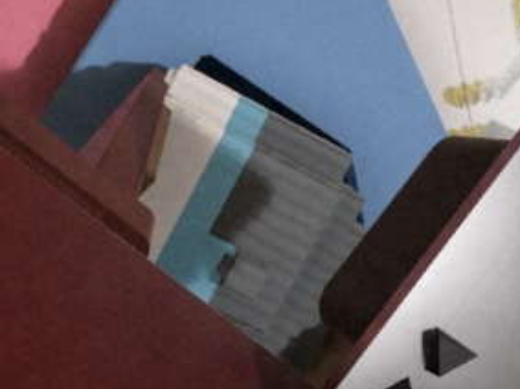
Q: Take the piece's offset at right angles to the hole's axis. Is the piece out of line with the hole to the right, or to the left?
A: left
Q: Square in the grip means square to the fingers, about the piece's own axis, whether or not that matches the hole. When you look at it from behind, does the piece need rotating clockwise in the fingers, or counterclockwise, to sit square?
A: clockwise
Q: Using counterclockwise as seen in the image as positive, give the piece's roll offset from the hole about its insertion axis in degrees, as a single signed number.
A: 6
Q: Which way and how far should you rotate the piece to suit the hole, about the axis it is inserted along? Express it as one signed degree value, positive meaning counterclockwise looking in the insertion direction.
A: -6°
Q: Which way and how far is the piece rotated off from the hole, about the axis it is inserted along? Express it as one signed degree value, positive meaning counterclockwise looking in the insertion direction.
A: +6°
